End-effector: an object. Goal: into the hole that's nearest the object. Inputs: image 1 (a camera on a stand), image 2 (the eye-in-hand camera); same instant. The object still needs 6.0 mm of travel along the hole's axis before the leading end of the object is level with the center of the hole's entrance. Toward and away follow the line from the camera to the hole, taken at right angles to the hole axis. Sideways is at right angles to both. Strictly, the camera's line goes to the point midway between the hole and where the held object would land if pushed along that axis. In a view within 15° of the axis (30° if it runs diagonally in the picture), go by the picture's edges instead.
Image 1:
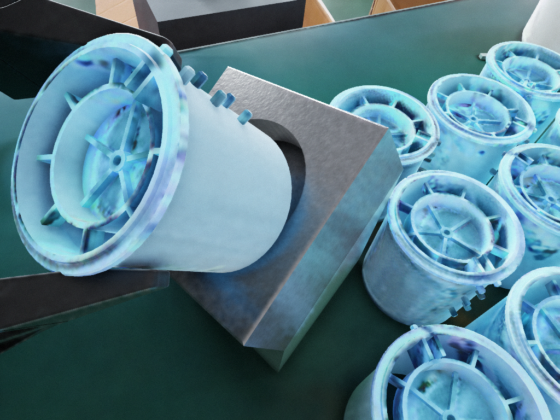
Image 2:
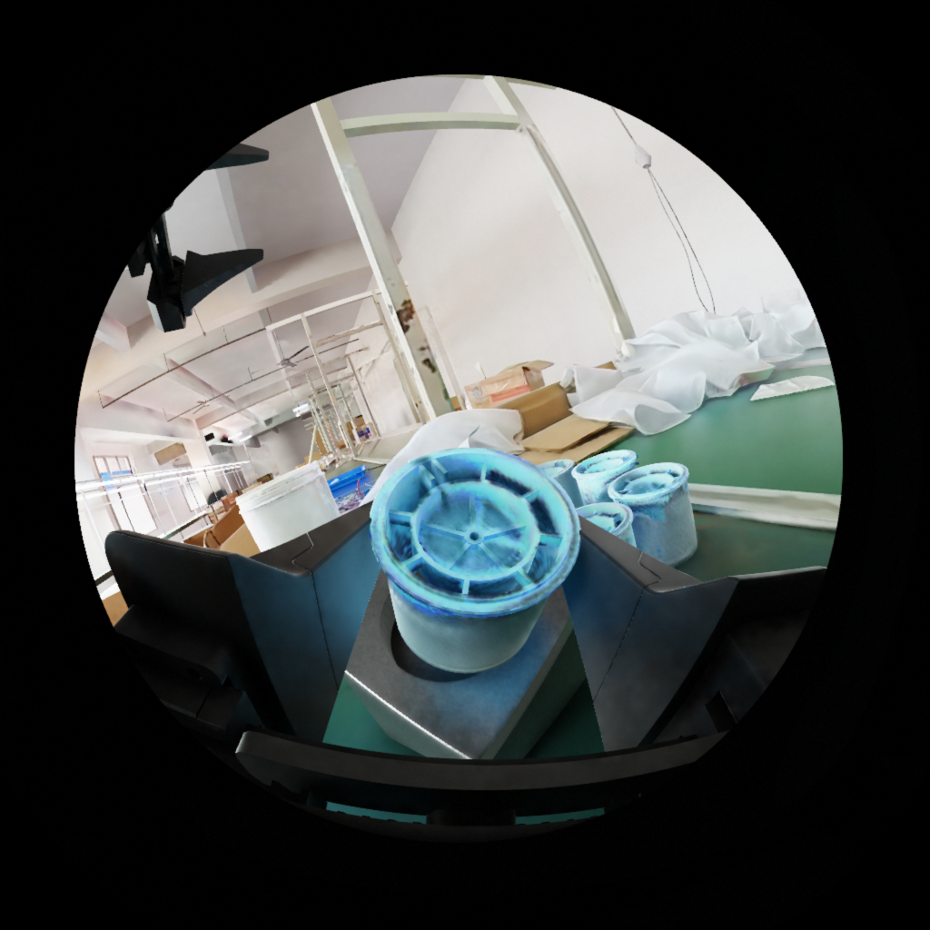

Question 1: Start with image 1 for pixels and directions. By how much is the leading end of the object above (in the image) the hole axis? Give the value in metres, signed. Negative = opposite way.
-0.0063
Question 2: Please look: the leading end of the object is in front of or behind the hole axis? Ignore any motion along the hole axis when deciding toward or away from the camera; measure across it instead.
In front
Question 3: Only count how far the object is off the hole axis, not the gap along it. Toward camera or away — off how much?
4.8 mm toward the camera.
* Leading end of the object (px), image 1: (225, 197)
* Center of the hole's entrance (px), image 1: (236, 183)
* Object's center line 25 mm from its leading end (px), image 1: (174, 180)
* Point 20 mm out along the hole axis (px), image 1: (204, 158)
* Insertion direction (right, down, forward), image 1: [0.42, 0.35, 0.84]
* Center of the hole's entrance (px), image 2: (446, 616)
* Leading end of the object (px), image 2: (464, 608)
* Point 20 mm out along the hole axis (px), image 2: (436, 590)
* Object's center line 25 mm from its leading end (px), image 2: (469, 574)
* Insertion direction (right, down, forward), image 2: [0.12, 0.76, 0.64]
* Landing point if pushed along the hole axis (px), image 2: (466, 615)
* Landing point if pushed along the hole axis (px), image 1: (234, 203)
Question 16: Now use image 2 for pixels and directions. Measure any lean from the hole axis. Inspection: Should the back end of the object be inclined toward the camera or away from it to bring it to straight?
The back end should be inclined 5° away from the camera.
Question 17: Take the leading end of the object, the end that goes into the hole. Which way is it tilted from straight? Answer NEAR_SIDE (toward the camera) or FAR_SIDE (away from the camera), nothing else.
FAR_SIDE
